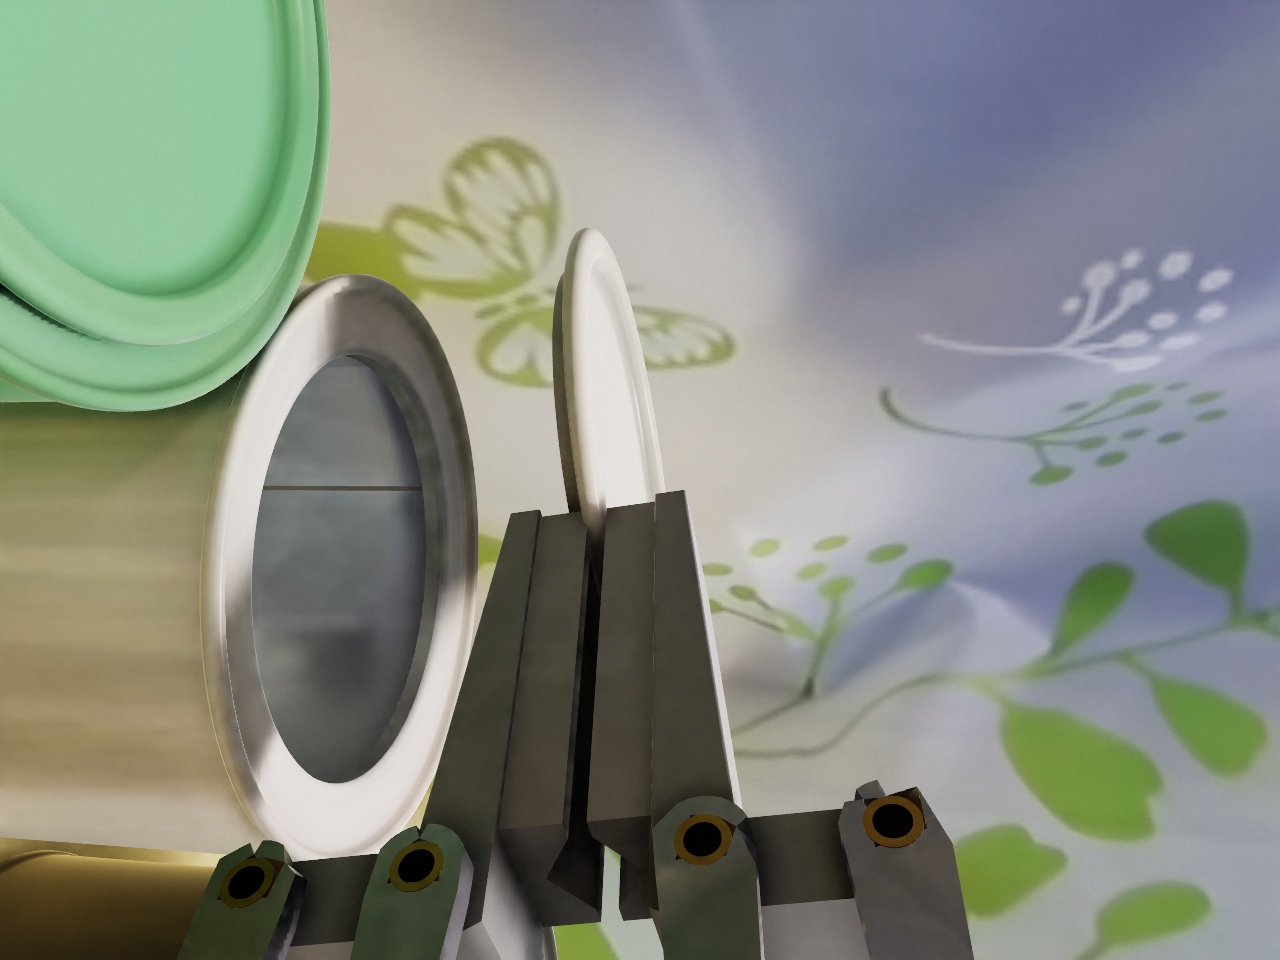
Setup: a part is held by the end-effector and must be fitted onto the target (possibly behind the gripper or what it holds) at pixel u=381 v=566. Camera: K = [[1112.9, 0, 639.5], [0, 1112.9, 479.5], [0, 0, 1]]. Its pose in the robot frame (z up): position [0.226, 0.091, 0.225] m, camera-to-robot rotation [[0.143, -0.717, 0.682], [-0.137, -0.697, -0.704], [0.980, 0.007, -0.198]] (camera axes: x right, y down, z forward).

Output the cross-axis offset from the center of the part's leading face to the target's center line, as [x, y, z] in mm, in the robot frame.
[-25.6, 0.1, 0.0]

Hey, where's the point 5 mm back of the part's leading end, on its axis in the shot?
[627, 462]

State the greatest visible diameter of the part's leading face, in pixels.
396

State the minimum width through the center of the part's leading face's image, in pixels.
68

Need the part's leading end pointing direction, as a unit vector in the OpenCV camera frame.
[-0.98, 0.14, 0.14]

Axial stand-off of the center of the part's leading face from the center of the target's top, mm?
36 mm

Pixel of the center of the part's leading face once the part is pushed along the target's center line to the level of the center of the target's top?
[421, 465]

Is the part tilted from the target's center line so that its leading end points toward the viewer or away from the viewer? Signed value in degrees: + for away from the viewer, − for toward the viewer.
-3

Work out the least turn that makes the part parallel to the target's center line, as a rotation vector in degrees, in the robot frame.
[3, -8, 0]

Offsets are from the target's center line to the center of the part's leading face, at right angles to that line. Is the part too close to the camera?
No.

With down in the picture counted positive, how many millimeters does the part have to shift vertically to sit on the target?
19 mm

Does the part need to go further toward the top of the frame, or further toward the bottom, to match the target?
Further toward the bottom

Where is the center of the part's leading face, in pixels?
[601, 466]

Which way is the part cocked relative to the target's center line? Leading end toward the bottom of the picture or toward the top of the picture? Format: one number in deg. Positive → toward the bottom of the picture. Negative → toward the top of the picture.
8

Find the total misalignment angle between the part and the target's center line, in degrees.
9
